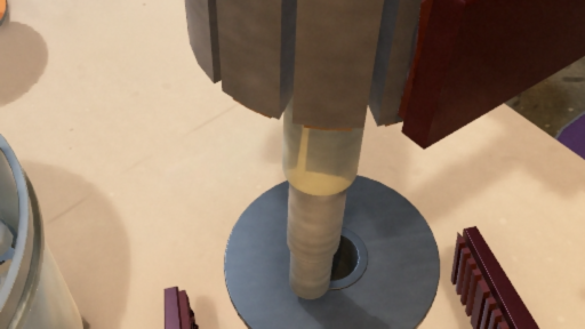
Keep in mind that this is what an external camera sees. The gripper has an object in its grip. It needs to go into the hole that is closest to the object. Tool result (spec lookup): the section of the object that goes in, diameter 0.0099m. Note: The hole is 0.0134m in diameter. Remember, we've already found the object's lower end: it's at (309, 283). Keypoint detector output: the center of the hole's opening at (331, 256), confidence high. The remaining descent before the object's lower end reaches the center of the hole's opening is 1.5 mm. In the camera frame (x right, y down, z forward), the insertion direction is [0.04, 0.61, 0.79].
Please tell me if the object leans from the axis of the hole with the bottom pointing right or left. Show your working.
Bottom at (309, 283)
50 mm back along its center line: (321, 149)
If it were straight, that would be at (303, 158)
The difference has a component of 18.0 px right
At about 5.22 px/mm, that's 18.0 / 5.22 = 3.4 mm
Its tail end leans asin(3.4 / 50) = 4° that way, so its bottom points left
Final answer: Left
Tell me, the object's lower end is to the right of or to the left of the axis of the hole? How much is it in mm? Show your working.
Bottom at (309, 283), hole at (331, 256)
Gap along the axis ≈ 1.5 mm
Pushed straight in, it lands at (309, 286)
Its miss has a component of 22.4 px left
Scale that way ≈ 3.96 px/mm
Offset = 22.4 / 3.96 = 5.7 mm
Final answer: Left, 5.7 mm
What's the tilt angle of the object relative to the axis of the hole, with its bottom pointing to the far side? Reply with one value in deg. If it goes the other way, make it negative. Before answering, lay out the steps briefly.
If it were straight, the object would be seen about 28° from end-on
It's seen about 31° from end-on
Its tail end leans 31 - 28 = 3° to the far side, so its bottom points to the near side
Final answer: -3
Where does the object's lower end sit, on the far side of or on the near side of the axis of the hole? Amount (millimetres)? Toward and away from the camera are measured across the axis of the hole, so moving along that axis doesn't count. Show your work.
Bottom at (309, 283), hole at (331, 256)
Gap along the axis ≈ 1.5 mm
Pushed straight in, it lands at (309, 286)
Its miss has a component of 29.6 px to the near side
Scale that way ≈ 3.5 px/mm
Offset = 29.6 / 3.5 = 8.5 mm
Final answer: Near side, 8.5 mm
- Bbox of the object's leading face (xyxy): [289, 266, 329, 301]
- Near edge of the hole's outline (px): (331, 280)
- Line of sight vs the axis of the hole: 30 degrees
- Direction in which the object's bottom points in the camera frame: [-0.03, 0.65, 0.76]
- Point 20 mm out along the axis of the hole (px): (331, 212)
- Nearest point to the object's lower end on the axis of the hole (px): (331, 253)
